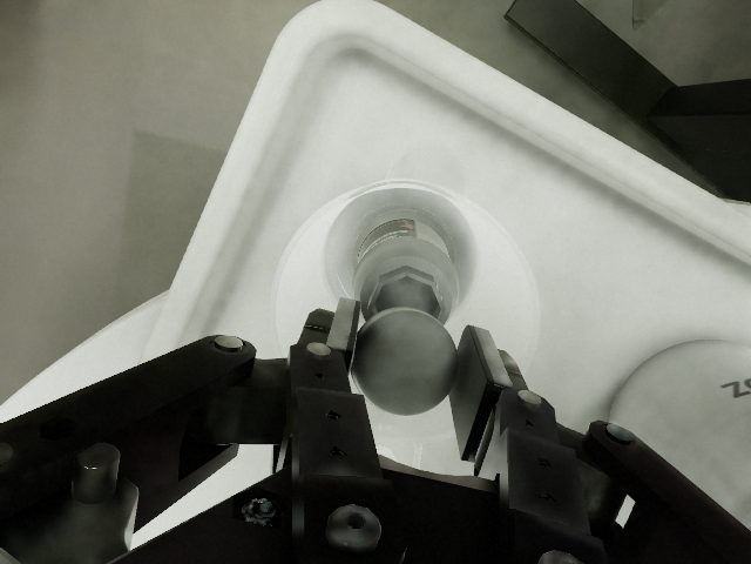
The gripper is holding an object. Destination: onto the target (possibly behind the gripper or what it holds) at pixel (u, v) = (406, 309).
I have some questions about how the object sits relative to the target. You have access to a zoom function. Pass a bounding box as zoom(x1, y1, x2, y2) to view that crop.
zoom(270, 240, 510, 480)
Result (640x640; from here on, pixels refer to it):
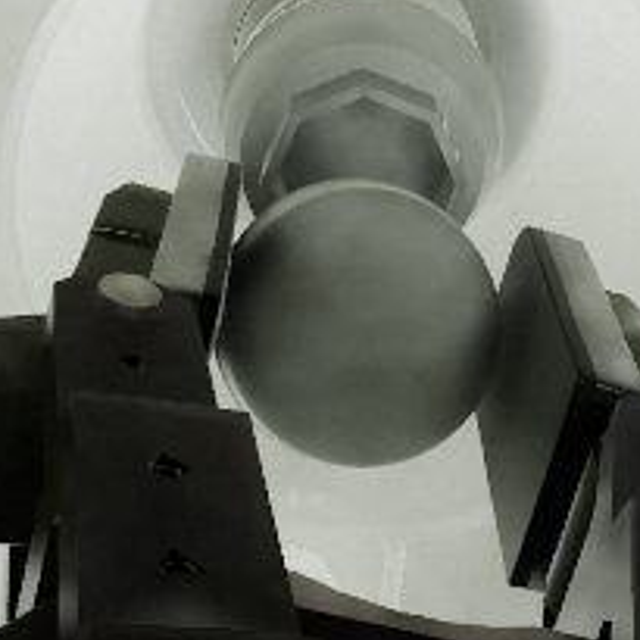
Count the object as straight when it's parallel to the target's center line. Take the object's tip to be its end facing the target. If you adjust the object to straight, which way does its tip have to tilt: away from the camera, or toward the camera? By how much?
Toward the camera, 20 degrees
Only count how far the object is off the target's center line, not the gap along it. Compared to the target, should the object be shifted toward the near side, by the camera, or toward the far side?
Toward the near side, 8.2 mm.
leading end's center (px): (354, 321)
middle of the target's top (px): (363, 185)
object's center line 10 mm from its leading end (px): (364, 327)
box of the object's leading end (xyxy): [211, 179, 494, 465]
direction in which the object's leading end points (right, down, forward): [-0.06, 0.07, 1.00]
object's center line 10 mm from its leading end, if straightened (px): (355, 360)
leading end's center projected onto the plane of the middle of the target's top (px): (351, 249)
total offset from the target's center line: 8.4 mm
